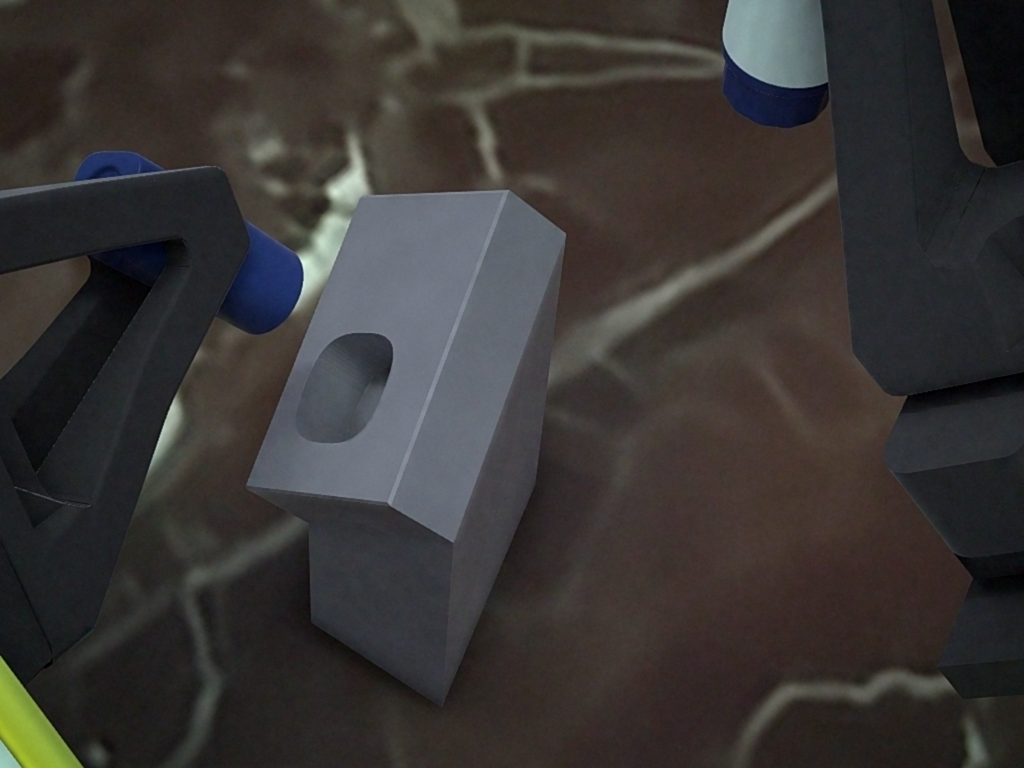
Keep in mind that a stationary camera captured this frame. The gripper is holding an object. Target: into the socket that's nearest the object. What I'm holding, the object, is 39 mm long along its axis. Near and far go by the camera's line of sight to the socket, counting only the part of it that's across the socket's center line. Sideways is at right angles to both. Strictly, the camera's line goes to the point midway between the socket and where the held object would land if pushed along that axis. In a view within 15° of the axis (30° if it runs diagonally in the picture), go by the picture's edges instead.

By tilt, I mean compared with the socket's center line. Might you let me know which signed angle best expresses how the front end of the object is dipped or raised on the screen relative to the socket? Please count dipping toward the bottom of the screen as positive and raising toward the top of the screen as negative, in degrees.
-3°

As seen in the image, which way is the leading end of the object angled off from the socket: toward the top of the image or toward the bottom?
top

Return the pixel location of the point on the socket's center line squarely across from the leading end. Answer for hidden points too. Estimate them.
(243, 324)

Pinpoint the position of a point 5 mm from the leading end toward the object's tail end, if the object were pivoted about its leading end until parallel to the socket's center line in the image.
(248, 278)

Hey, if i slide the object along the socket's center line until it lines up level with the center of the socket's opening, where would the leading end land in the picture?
(369, 356)

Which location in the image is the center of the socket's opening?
(343, 387)

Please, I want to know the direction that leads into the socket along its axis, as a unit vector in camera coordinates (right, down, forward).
[0.63, 0.43, 0.65]

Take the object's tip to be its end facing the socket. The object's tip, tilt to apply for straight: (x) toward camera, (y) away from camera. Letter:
x

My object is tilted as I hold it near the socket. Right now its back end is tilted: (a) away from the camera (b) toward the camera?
b

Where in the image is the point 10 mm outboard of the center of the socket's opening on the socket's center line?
(304, 362)

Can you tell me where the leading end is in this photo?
(269, 291)

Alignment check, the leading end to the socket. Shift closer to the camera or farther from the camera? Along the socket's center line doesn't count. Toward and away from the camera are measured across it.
farther

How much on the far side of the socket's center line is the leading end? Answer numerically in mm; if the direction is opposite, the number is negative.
-1

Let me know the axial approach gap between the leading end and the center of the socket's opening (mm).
25
